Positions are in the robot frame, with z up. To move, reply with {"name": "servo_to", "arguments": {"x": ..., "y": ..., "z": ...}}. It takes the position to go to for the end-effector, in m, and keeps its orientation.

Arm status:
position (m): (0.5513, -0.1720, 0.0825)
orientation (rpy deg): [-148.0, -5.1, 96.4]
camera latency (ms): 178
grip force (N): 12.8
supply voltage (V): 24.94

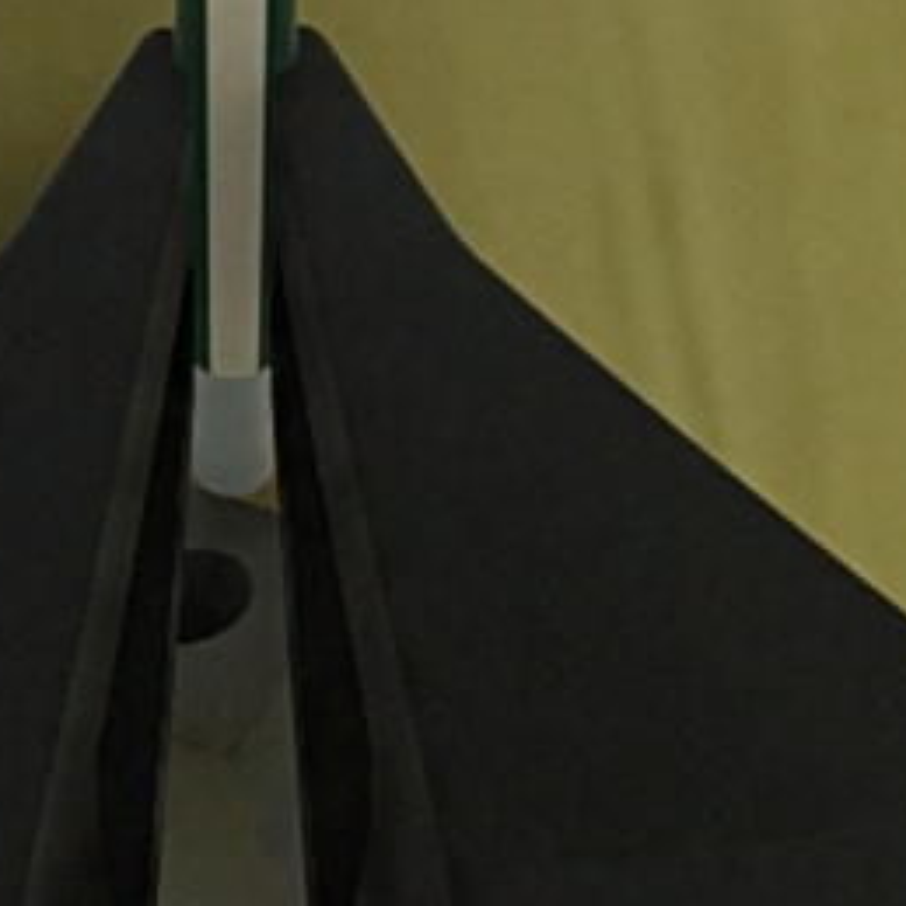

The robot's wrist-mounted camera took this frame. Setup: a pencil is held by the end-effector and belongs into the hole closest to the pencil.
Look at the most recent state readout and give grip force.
12.8 N
